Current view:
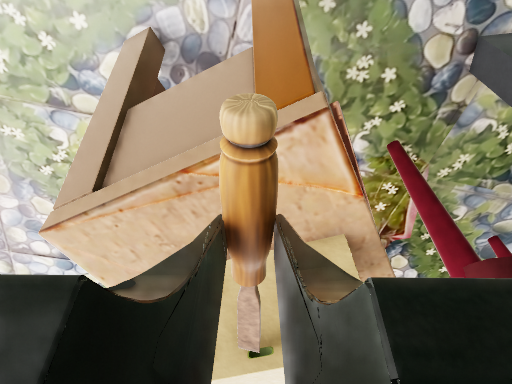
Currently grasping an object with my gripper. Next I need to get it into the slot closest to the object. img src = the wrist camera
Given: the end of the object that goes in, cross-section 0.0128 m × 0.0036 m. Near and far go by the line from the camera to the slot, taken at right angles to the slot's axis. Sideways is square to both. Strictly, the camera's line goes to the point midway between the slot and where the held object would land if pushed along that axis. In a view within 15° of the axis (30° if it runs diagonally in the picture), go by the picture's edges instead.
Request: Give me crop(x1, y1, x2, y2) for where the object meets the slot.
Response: crop(200, 270, 300, 370)
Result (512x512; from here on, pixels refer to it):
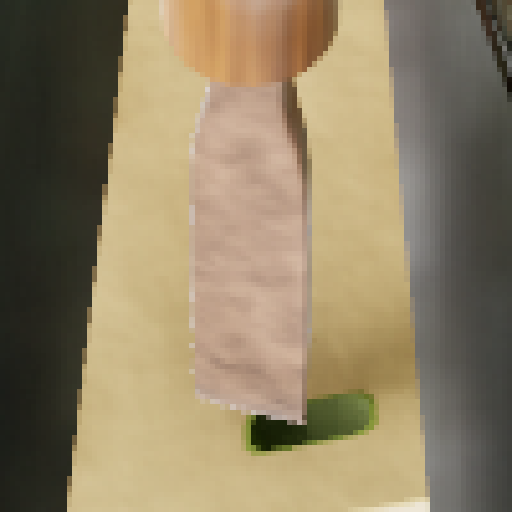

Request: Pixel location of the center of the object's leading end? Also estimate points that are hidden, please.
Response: (250, 409)

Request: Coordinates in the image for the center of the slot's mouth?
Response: (309, 422)

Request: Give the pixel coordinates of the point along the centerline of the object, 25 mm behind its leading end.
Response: (251, 293)

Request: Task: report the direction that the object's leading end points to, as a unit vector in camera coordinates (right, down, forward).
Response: [-0.02, 0.77, 0.64]

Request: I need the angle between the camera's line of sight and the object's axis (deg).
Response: 26.5

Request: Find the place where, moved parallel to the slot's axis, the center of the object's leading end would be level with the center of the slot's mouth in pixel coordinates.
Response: (260, 426)

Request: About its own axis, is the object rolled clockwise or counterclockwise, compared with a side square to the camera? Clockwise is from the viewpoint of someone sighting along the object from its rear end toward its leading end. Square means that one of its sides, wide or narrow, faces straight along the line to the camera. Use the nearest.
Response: Clockwise

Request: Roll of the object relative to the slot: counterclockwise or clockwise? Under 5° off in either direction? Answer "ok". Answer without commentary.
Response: Clockwise

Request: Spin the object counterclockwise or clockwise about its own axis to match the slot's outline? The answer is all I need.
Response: Counterclockwise

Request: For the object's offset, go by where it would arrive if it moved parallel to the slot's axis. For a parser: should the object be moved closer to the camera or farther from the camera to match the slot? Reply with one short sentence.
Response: It should be moved closer to the camera.

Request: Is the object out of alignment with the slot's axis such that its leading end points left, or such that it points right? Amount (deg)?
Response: 14.0° left

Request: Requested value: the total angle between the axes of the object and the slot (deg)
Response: 15.6
